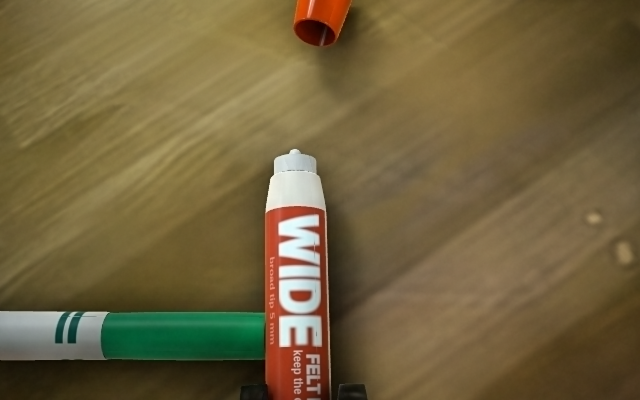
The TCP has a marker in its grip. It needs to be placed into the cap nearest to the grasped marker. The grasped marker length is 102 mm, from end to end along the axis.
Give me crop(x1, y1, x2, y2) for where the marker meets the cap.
crop(100, 0, 460, 360)
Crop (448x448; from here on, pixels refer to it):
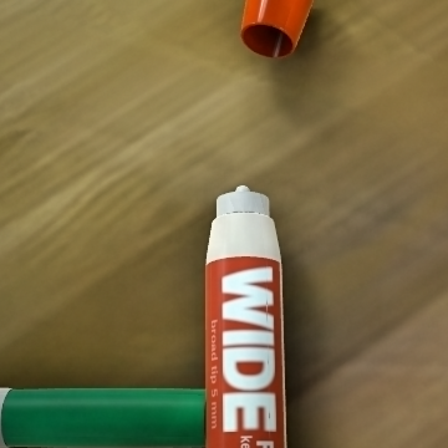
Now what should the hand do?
Swing the marker's tail end 15° left and 4° towards the camera, pivoting on its leading end. Move the marker 3.5 mm left and 2.7 mm towards the camera. Then slide it straight in.
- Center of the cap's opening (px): [267, 41]
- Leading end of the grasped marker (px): [242, 185]
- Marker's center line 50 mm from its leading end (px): [245, 392]
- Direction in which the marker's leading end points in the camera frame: [-0.02, -0.96, 0.28]
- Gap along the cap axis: 40.3 mm
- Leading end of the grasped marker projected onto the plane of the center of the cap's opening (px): [279, 50]
